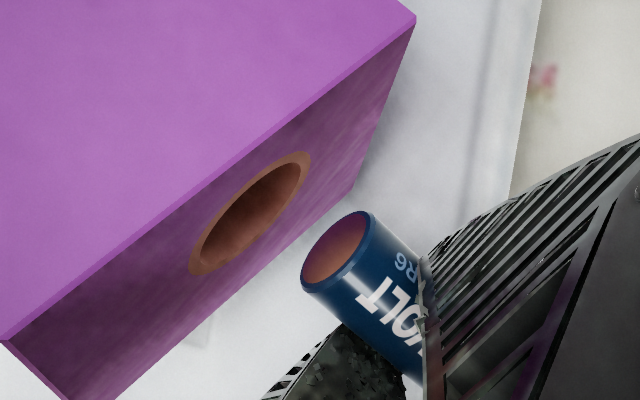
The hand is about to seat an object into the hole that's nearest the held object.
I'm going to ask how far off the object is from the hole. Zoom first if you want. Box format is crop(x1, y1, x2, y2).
crop(150, 80, 460, 390)
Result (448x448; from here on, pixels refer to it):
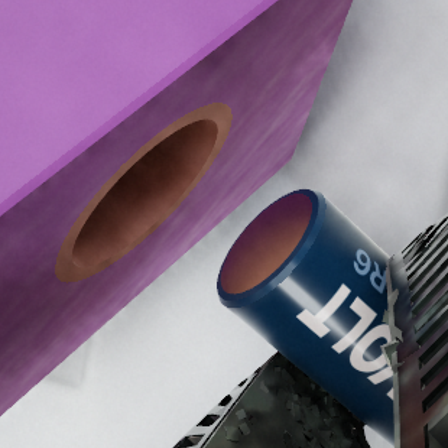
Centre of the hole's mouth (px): (147, 194)
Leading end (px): (264, 242)
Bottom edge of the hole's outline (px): (77, 266)
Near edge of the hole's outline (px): (123, 174)
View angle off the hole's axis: 73.6°
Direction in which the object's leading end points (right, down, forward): [-0.70, -0.63, -0.34]
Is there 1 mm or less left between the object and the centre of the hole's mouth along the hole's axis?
No
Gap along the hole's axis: 11 mm
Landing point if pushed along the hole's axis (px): (186, 167)
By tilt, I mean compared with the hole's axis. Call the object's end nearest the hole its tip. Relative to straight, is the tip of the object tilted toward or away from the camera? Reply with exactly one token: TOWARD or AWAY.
TOWARD
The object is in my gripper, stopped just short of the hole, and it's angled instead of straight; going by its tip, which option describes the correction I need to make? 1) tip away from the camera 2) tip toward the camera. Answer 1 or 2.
1
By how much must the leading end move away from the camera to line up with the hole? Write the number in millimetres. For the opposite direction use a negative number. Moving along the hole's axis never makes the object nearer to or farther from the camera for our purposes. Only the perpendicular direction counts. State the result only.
-3
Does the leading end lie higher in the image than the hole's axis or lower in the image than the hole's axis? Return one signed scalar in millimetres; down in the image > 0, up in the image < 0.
-4
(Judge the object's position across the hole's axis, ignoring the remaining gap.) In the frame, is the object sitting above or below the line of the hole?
Above
